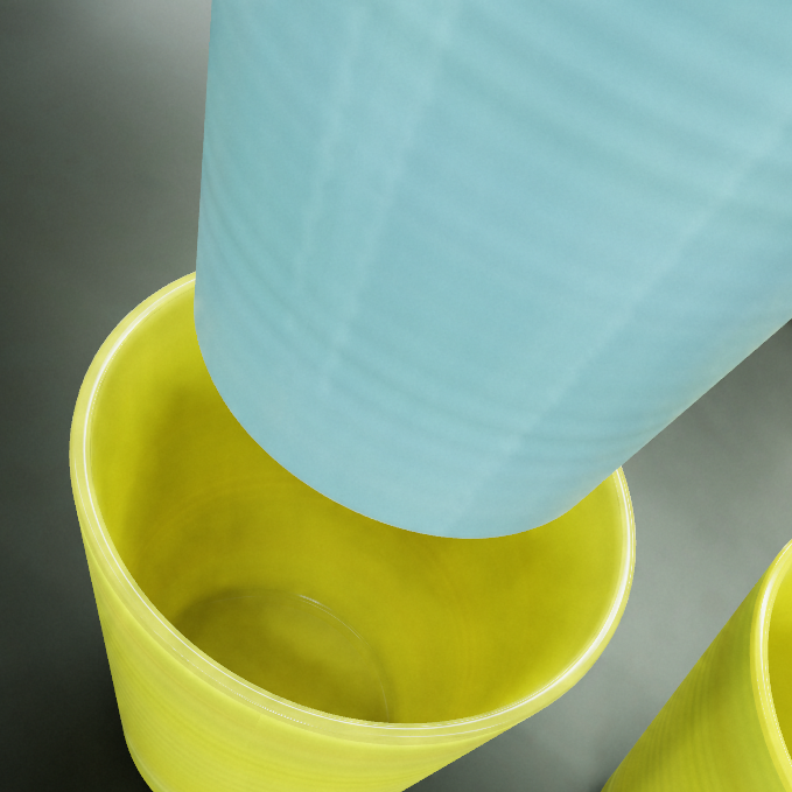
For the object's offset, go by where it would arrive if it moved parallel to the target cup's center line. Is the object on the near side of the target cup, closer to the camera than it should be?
No

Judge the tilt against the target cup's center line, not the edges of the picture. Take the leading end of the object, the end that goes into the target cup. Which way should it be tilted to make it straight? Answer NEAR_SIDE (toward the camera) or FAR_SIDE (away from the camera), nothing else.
FAR_SIDE

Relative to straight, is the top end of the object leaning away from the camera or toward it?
It leans 4.3 degrees away from the camera.

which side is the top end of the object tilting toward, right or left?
right

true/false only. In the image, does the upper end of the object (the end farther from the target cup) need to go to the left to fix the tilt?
true
